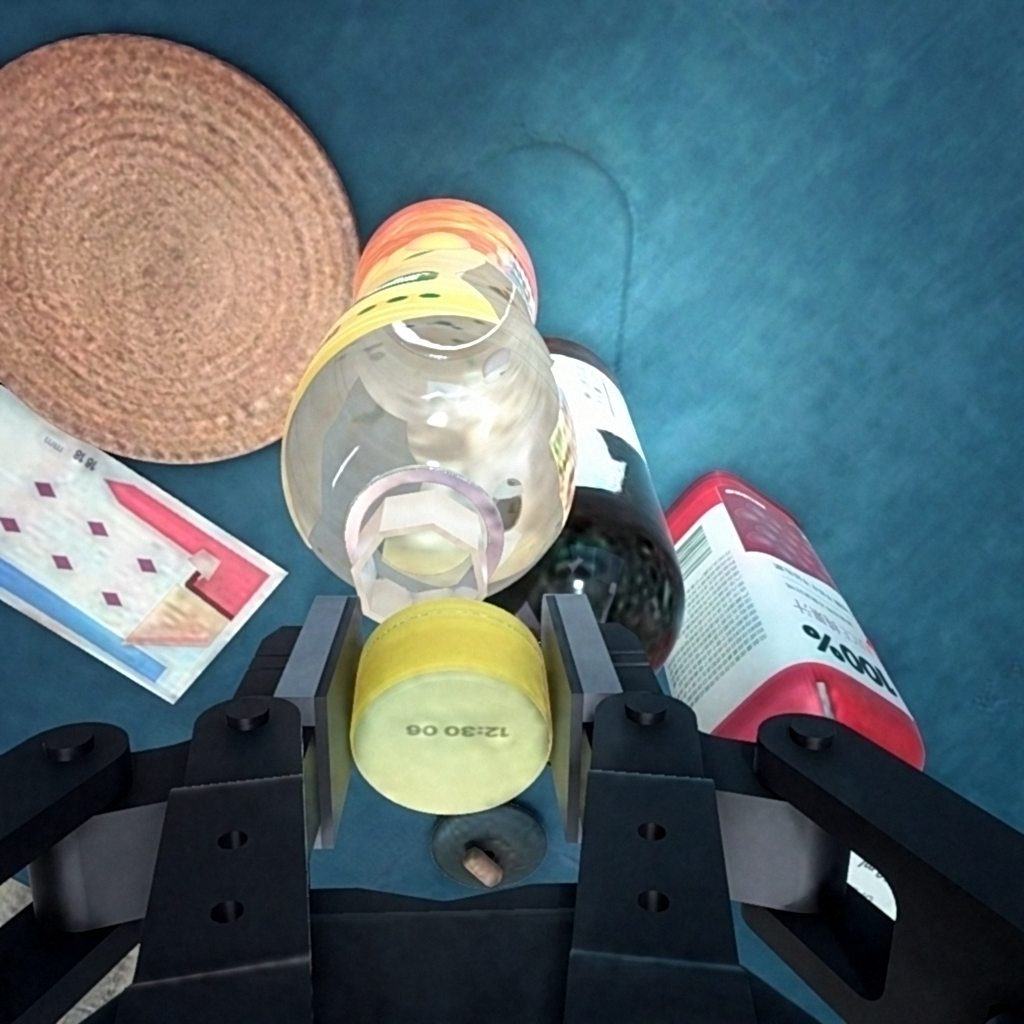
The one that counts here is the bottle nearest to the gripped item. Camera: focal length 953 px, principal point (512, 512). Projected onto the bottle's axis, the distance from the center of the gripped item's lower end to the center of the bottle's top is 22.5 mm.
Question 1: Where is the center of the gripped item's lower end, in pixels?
(452, 671)

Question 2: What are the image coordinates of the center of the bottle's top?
(419, 582)

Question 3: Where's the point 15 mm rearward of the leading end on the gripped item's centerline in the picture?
(451, 737)

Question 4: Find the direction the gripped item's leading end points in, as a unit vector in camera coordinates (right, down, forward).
[-0.05, -0.51, 0.86]

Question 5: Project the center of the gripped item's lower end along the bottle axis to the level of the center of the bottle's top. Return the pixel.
(454, 595)

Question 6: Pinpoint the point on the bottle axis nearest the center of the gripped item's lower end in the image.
(412, 657)

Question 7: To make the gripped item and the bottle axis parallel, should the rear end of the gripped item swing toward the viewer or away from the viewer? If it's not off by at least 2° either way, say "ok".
Toward

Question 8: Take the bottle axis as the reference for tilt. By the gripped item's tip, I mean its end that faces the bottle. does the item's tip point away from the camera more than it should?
no

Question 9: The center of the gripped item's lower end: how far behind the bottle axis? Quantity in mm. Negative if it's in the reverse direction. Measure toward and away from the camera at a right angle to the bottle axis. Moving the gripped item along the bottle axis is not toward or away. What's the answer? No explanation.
2.4

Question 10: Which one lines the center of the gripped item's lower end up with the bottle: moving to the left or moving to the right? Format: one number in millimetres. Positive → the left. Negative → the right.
6.5
